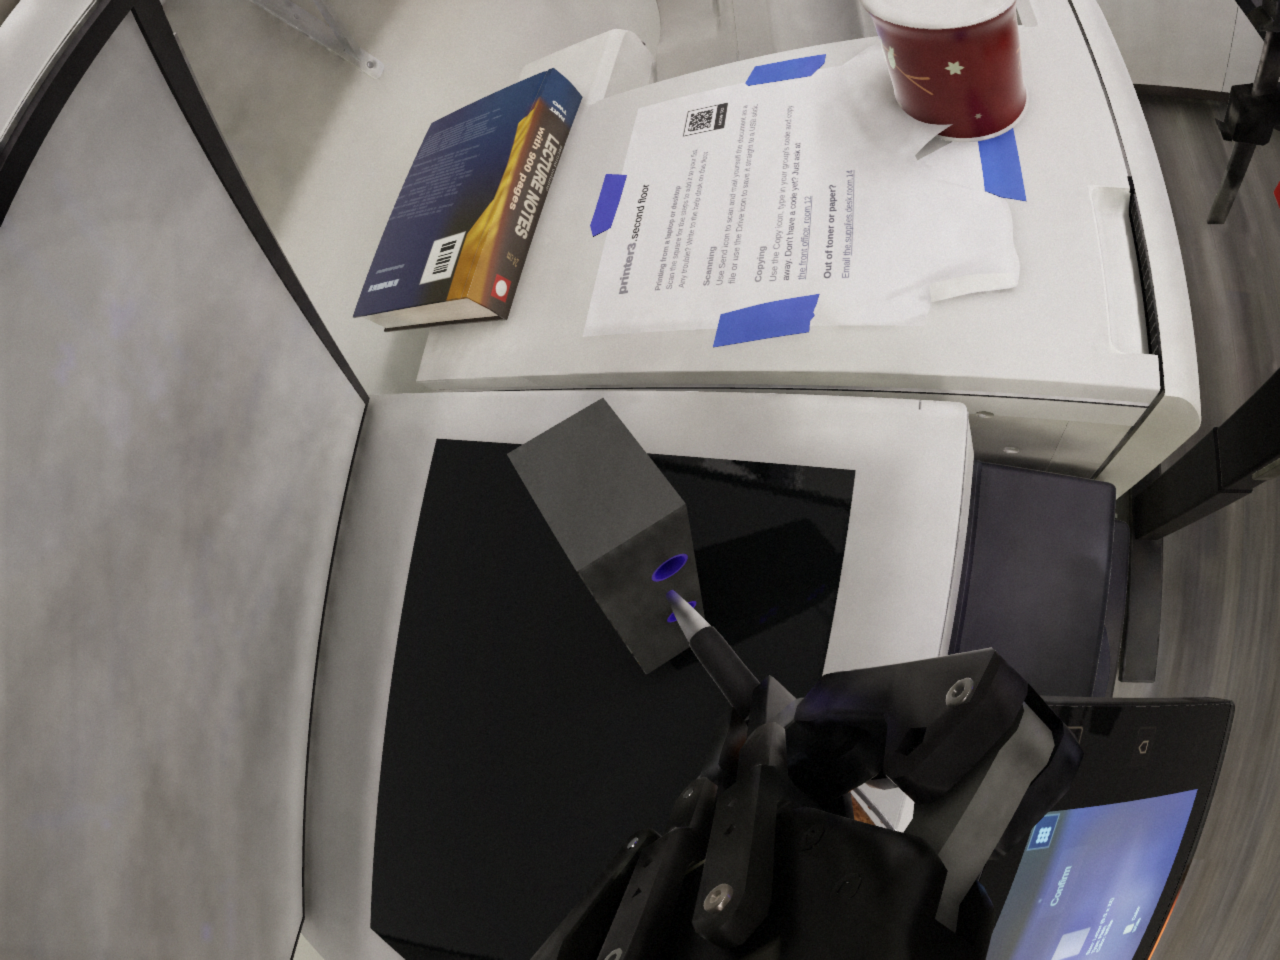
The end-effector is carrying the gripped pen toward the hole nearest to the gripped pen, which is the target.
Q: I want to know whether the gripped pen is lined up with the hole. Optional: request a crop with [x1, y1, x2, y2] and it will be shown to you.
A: [600, 490, 780, 670]
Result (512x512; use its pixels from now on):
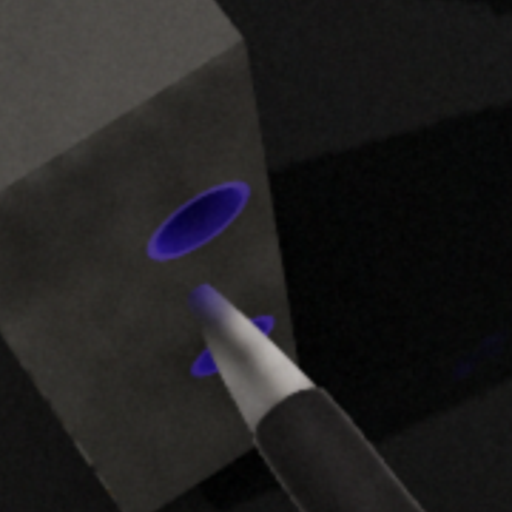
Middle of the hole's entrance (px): (198, 221)
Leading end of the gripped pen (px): (198, 293)
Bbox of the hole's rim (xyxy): [155, 187, 241, 254]
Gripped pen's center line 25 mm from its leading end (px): (317, 452)
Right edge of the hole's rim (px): (241, 191)
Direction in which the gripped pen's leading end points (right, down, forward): [-0.51, -0.63, 0.58]
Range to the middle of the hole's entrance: 20.4 cm
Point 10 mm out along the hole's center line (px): (244, 285)
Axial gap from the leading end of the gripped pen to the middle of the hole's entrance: 6.6 mm
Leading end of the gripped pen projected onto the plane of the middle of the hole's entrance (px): (168, 251)
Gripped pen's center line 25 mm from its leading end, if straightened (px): (315, 460)
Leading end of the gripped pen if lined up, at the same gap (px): (229, 263)
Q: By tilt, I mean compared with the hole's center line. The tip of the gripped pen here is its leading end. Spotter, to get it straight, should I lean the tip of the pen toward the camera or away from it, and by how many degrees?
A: Toward the camera, 6°
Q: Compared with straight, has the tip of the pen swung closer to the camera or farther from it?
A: farther
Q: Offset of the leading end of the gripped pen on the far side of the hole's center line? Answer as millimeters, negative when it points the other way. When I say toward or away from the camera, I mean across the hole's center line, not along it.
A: +2.4
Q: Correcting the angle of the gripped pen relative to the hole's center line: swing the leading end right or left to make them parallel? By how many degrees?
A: Right, 2°
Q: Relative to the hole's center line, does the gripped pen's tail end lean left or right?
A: Right
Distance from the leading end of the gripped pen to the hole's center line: 5.6 mm
